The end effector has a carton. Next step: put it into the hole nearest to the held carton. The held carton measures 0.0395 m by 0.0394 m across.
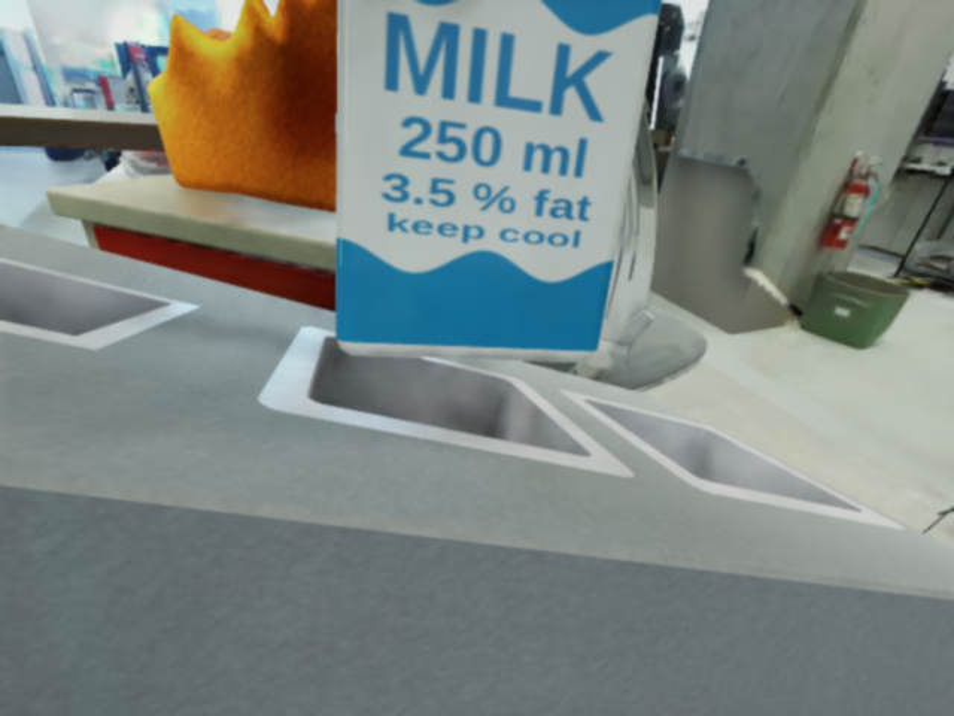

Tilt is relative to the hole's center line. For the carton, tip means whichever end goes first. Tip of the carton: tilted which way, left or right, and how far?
12° to the right

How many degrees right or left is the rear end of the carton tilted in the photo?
12° left.

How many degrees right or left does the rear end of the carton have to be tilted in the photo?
12° right.

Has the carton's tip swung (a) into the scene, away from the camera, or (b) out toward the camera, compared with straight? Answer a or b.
a

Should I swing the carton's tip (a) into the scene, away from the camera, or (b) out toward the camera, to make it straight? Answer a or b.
b
